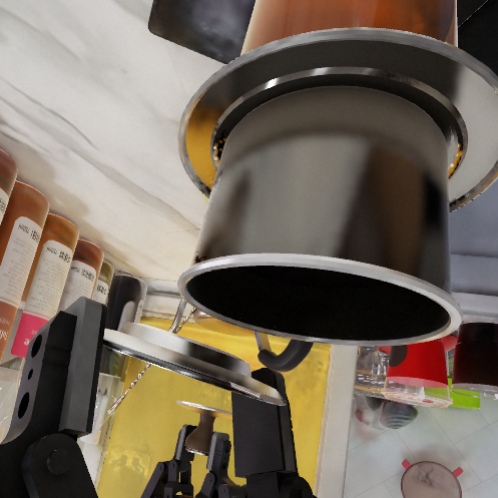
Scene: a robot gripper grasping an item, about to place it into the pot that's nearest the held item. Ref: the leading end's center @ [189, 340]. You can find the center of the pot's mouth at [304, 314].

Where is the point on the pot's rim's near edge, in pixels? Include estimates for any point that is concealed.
[336, 272]
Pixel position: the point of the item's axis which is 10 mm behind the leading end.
[179, 368]
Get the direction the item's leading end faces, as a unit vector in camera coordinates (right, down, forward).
[0.33, -0.94, 0.11]
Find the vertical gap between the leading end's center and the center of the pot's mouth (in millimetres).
10.1 mm
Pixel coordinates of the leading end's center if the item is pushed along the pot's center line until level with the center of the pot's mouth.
[195, 312]
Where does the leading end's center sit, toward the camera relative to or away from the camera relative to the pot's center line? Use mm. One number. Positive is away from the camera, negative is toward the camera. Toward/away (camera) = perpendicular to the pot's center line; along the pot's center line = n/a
21.5
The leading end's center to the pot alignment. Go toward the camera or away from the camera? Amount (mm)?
toward, 21.5 mm
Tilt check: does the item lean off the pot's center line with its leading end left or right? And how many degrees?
right, 8 degrees
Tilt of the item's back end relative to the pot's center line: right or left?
left
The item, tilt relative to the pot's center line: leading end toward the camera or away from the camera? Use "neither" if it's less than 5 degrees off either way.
toward
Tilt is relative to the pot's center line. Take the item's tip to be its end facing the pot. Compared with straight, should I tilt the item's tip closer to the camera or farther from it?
Farther from the camera.
